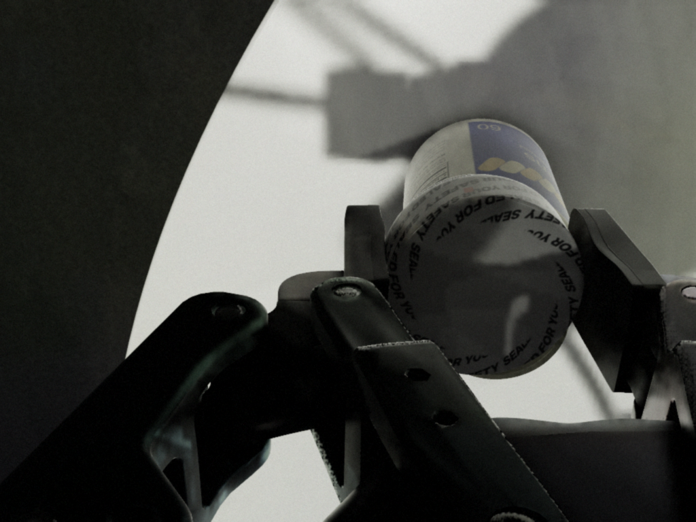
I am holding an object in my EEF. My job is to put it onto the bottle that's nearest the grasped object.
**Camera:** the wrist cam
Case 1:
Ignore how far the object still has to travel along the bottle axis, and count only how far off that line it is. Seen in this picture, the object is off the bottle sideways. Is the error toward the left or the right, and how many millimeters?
Toward the left, 4 mm
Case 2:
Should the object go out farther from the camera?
Yes
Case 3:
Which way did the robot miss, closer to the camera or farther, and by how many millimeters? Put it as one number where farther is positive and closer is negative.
-20 mm
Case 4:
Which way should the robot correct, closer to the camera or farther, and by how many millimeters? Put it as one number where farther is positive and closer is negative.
+20 mm
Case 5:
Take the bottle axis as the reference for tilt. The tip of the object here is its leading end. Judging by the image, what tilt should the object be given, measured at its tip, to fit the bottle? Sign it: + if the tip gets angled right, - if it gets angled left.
6°
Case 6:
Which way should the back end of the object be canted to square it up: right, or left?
It should be canted left.
